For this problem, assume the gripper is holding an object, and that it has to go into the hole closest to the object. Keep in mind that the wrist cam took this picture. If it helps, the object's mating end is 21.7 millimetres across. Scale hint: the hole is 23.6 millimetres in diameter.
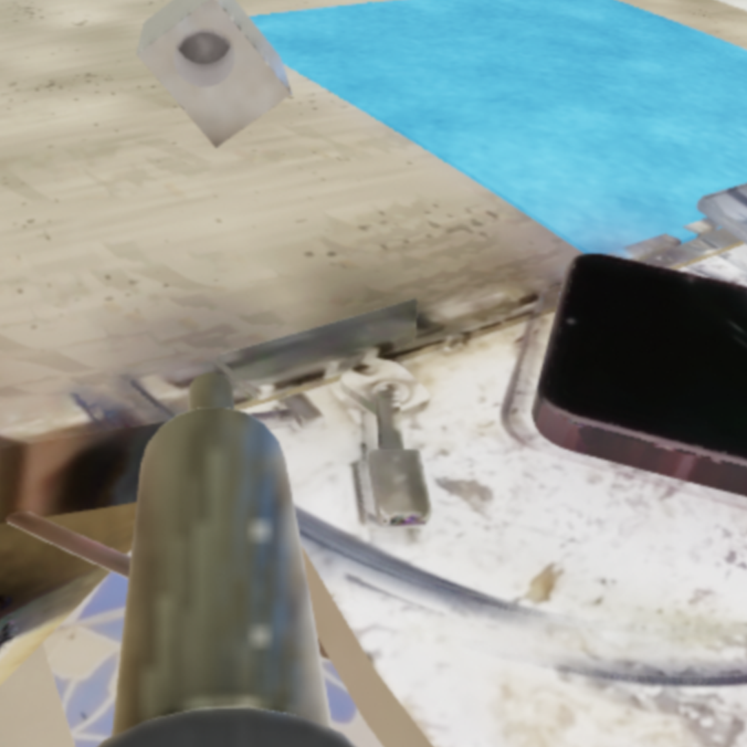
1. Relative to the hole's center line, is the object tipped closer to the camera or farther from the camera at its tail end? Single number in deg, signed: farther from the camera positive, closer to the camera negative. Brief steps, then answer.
Leading end at (210, 391)
50 mm back along its center line: (217, 565)
If it were straight, that would be at (212, 621)
The difference has a component of 49.0 px closer to the camera
At about 4.52 px/mm, that's 49.0 / 4.52 = 10.8 mm
Its tail end leans asin(10.8 / 50) = 12° that way, so its leading end points farther from the camera
Answer: -12
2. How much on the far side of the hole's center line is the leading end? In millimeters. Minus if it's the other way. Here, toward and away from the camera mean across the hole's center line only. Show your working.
Leading end at (210, 391), hole at (204, 58)
Gap along the axis ≈ 202.6 mm
Pushed straight in, it lands at (205, 58)
Its miss has a component of 0.3 px farther from the camera
Scale that way ≈ 2.44 px/mm
Offset = 0.3 / 2.44 = 0.1 mm
Answer: 0.1
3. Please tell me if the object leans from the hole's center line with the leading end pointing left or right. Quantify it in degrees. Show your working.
Leading end at (210, 391)
50 mm back along its center line: (217, 565)
If it were straight, that would be at (212, 621)
The difference has a component of 4.9 px right
At about 7.63 px/mm, that's 4.9 / 7.63 = 0.6 mm
Its tail end leans asin(0.6 / 50) = 1° that way, so its leading end points left
Answer: Left, 1°
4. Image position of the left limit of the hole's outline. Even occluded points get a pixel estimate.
(173, 59)
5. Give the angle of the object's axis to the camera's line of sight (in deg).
27°
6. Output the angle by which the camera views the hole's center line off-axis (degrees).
17°
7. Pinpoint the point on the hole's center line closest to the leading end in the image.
(209, 391)
